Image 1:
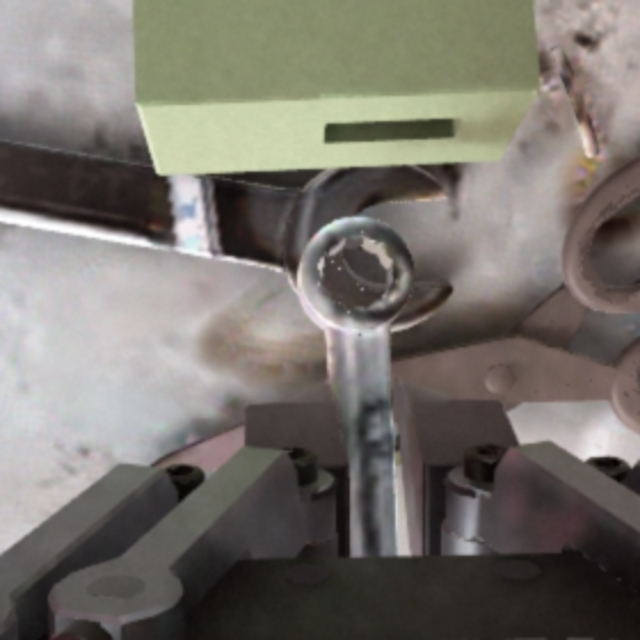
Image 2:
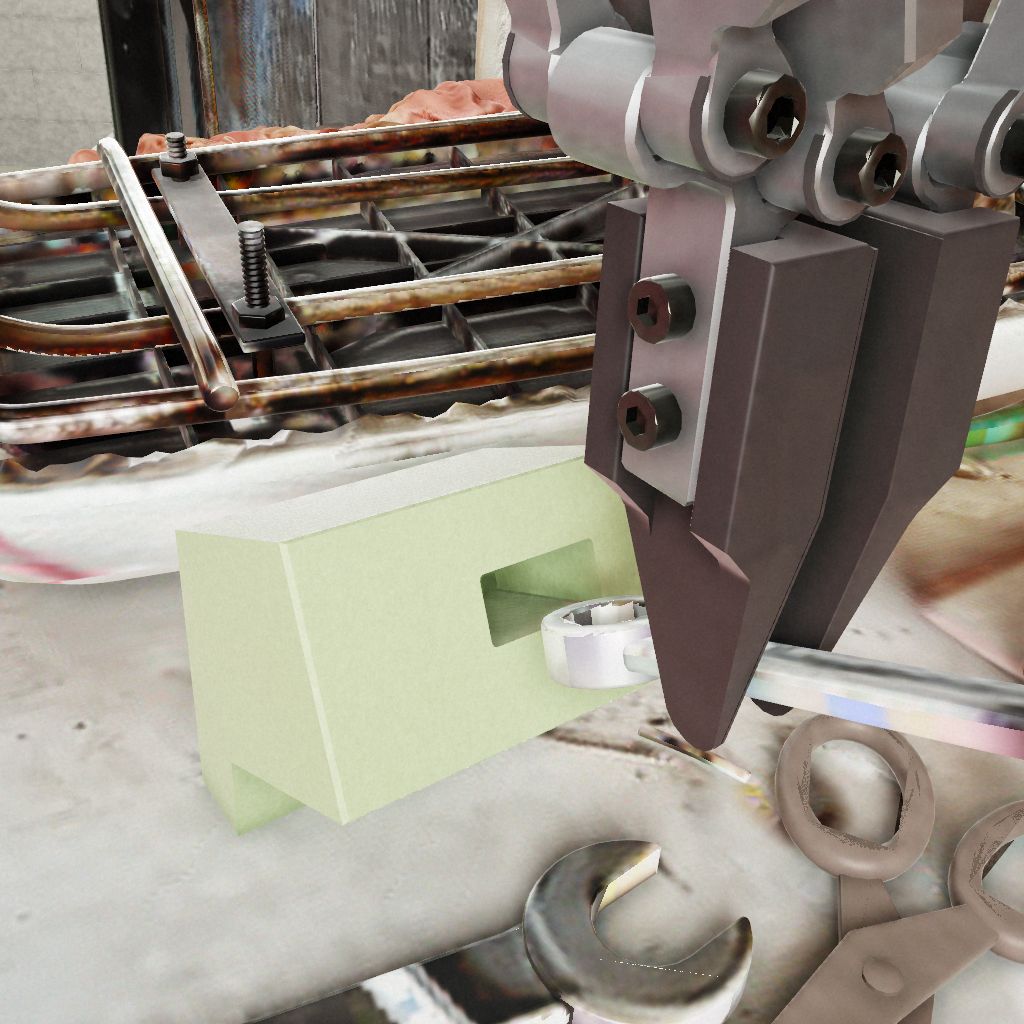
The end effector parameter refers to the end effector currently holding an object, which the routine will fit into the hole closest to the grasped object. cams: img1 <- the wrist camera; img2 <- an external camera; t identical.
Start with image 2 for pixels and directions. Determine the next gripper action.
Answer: Turn the object 3° anticlockwise, as seen from its tail end. Shift the object 0.51 cm toward the top of the picture and 0.52 cm further from the camera. Then guide it straight in.

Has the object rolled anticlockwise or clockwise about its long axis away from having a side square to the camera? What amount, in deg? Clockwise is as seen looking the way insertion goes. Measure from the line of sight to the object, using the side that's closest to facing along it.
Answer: 23° anticlockwise

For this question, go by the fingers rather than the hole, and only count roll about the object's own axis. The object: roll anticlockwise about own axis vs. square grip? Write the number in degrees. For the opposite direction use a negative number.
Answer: -3

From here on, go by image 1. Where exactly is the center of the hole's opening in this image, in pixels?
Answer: [391, 130]

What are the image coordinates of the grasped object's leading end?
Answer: [353, 221]

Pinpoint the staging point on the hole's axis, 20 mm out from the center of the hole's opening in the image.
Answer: [400, 253]

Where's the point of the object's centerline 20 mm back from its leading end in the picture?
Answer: [360, 346]

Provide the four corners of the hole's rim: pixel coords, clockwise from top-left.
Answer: [325, 123], [463, 117], [455, 137], [323, 143]

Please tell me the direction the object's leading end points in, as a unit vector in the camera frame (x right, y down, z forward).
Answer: [-0.05, -0.97, 0.24]

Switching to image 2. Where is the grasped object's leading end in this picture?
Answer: [570, 631]

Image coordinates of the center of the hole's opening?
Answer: [544, 591]

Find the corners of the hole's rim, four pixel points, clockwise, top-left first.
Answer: [478, 575], [591, 537], [603, 605], [493, 648]

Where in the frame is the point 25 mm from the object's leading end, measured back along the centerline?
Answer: [702, 656]

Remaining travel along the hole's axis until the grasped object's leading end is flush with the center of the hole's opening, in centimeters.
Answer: 1.39 cm

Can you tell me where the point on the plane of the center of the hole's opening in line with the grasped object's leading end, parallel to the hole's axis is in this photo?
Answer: [510, 620]

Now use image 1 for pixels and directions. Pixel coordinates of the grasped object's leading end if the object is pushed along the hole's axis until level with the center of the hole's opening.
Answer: [348, 137]
